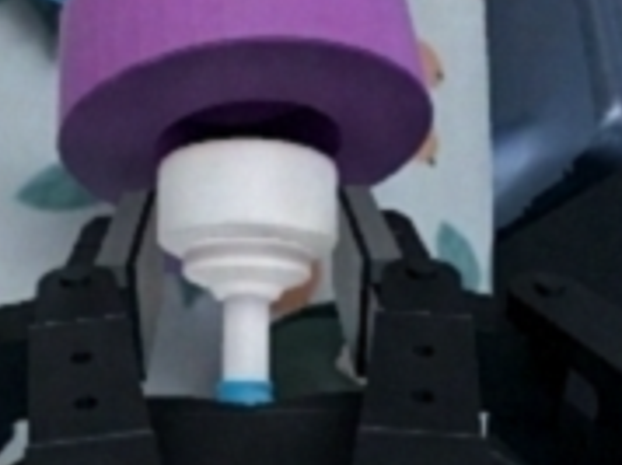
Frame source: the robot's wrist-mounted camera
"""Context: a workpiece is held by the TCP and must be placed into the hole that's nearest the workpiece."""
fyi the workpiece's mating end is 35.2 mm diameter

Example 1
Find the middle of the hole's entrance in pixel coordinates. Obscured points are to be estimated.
(247, 149)
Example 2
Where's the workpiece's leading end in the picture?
(247, 170)
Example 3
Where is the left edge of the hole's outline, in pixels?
(152, 160)
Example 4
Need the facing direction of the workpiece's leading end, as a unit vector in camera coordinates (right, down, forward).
[0.02, -0.97, 0.23]
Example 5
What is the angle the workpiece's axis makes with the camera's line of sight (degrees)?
70
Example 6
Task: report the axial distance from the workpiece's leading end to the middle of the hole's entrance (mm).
3
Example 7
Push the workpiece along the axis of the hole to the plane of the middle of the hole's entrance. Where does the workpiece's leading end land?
(246, 157)
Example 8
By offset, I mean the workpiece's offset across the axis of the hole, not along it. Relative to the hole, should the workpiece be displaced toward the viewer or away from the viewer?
Toward the viewer
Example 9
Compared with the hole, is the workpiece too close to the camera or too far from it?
Too far
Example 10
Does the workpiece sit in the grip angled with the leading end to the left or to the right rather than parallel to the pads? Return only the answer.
right
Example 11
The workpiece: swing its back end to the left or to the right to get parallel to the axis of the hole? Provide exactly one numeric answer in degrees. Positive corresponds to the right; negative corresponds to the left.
6
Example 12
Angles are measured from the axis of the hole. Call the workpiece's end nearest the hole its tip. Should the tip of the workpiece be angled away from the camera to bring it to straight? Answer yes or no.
yes
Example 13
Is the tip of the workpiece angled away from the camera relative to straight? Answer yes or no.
no
